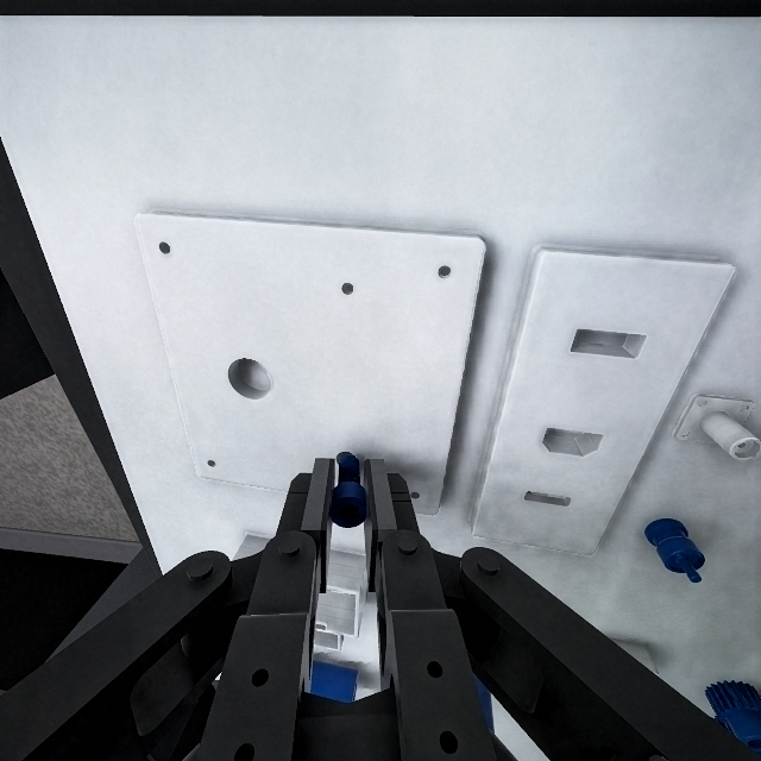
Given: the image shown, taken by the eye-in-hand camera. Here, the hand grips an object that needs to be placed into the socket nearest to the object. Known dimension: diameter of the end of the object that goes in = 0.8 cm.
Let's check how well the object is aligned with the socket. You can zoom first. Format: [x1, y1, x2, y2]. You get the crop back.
[270, 430, 390, 550]
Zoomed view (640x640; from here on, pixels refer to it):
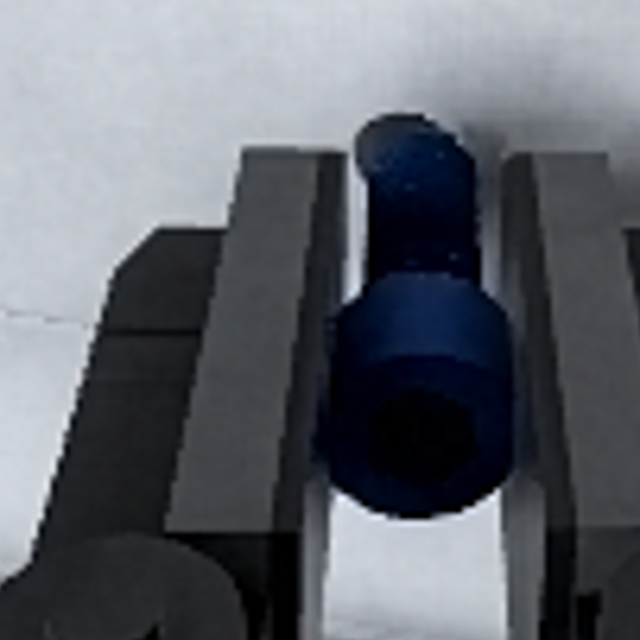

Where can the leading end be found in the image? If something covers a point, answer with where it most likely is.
(423, 175)

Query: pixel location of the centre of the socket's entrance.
(410, 161)

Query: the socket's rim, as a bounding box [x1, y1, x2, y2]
[354, 114, 467, 206]

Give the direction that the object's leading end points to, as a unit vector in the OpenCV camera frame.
[-0.08, -0.34, 0.94]

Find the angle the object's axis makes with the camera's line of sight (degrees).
33°

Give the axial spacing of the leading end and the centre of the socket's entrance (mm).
4.2 mm

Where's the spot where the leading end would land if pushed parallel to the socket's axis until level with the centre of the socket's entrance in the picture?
(436, 139)

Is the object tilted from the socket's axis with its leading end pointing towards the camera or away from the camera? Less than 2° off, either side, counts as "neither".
Away

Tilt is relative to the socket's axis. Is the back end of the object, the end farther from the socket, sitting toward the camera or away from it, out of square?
Toward the camera

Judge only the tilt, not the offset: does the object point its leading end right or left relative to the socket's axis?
Left

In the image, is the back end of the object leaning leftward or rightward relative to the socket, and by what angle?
Rightward, 10°

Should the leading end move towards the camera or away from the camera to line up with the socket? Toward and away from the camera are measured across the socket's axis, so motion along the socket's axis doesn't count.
Away

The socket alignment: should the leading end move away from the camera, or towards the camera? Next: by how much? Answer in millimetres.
Away, 2.9 mm
